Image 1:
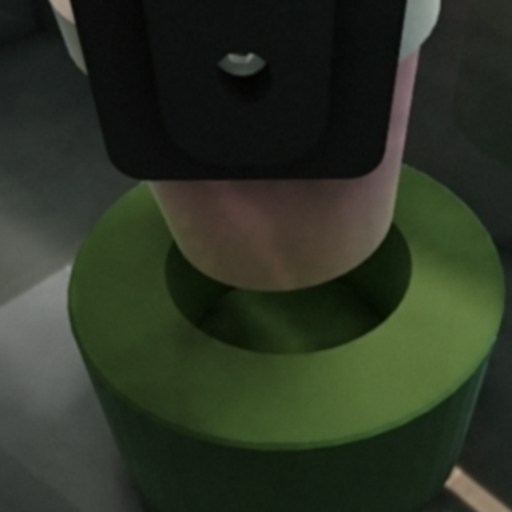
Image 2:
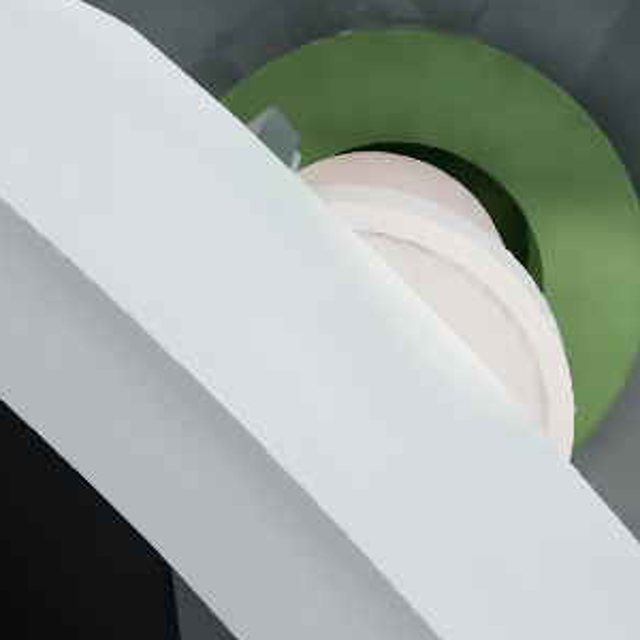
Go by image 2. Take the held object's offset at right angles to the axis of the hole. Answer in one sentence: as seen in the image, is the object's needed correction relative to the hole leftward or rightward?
Its needed correction is rightward.
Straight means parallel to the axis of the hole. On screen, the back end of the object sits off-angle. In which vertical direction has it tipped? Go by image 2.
Down
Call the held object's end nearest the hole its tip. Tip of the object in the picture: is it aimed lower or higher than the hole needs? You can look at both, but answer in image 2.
higher
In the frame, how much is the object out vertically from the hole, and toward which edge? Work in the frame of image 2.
3.2 mm, toward the top edge
